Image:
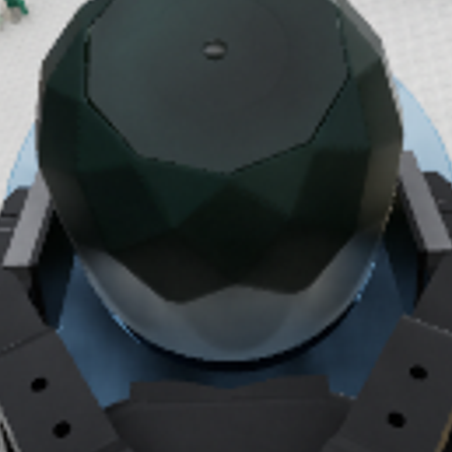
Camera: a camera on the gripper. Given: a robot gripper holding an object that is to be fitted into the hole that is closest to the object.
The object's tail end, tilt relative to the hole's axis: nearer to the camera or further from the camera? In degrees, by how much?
Further, 6 degrees
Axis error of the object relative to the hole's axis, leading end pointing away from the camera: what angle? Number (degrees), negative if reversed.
-6
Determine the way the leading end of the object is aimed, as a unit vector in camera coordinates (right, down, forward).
[0.05, 0.55, 0.83]
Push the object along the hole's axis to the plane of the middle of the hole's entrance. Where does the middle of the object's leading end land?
(228, 206)
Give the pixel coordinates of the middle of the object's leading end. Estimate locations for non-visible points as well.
(227, 195)
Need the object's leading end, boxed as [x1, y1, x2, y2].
[73, 64, 383, 361]
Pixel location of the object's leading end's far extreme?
(210, 64)
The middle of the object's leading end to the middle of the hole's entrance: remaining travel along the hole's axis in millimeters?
Can't tell exactly from this far: probably 0 to 19 mm. A closer look would help.
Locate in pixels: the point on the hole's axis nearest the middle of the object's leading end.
(227, 199)
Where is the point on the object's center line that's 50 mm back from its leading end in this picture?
(217, 95)
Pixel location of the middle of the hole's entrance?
(229, 209)
